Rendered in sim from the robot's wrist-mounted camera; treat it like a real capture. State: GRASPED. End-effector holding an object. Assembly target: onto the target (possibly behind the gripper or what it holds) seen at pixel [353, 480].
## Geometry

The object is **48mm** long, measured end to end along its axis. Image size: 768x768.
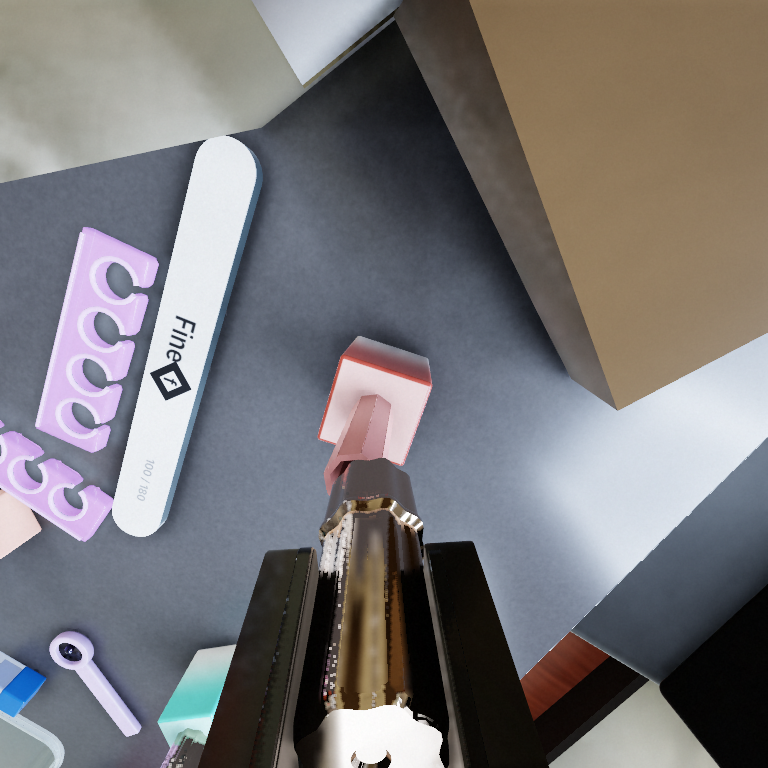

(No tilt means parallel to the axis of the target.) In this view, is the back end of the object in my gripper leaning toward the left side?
No
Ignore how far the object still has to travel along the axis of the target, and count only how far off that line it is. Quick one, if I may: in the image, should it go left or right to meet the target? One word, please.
left
